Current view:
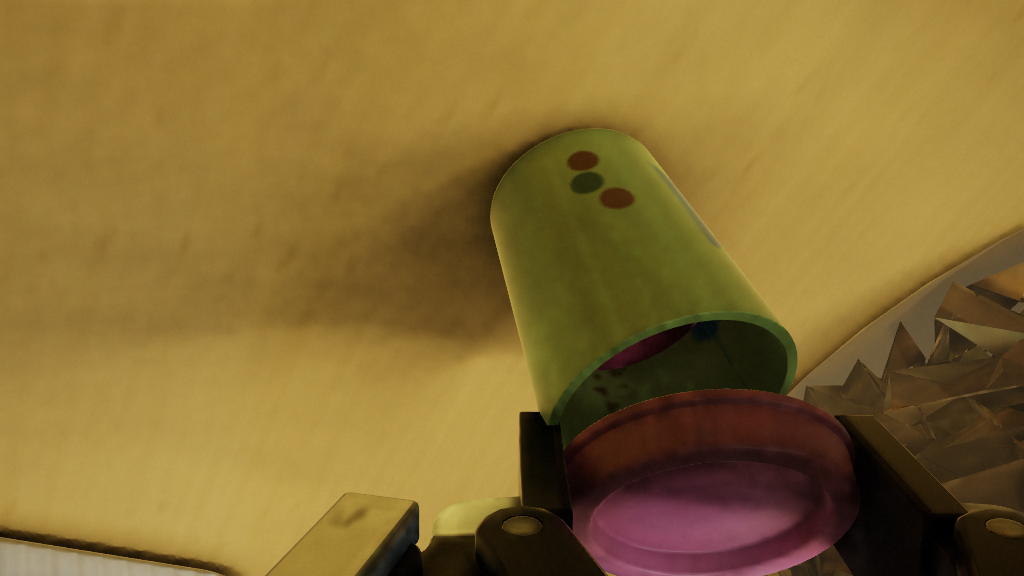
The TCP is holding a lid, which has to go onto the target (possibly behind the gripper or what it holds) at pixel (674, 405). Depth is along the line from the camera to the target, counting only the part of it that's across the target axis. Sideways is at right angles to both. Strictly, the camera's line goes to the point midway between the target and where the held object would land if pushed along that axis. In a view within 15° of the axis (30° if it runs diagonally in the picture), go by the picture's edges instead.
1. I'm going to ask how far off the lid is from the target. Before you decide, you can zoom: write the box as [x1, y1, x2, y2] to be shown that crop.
[470, 86, 960, 576]
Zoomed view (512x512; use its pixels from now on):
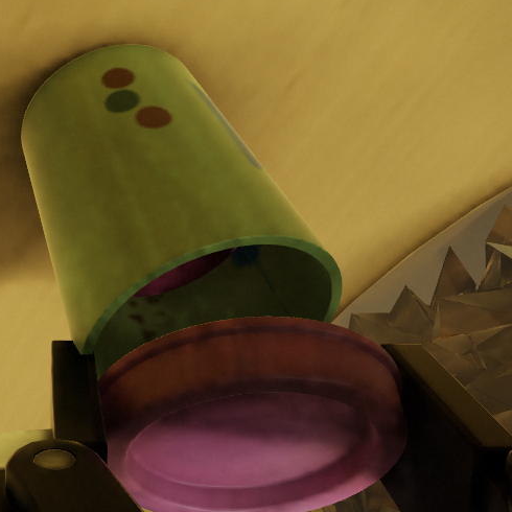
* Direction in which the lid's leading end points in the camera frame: [-0.01, -0.75, 0.66]
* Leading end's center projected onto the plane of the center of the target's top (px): (217, 353)
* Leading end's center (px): (241, 404)
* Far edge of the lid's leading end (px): (272, 470)
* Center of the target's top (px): (213, 333)
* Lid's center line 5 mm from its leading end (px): (246, 432)
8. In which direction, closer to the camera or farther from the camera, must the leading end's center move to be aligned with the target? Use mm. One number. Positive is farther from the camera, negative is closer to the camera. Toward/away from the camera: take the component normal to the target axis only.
-6
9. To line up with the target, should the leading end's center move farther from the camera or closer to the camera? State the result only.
Closer
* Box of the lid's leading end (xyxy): [87, 315, 400, 474]
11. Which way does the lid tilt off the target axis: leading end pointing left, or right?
Right
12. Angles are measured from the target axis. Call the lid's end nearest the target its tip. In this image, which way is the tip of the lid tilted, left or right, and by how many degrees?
Right, 15 degrees
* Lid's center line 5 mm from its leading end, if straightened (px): (254, 430)
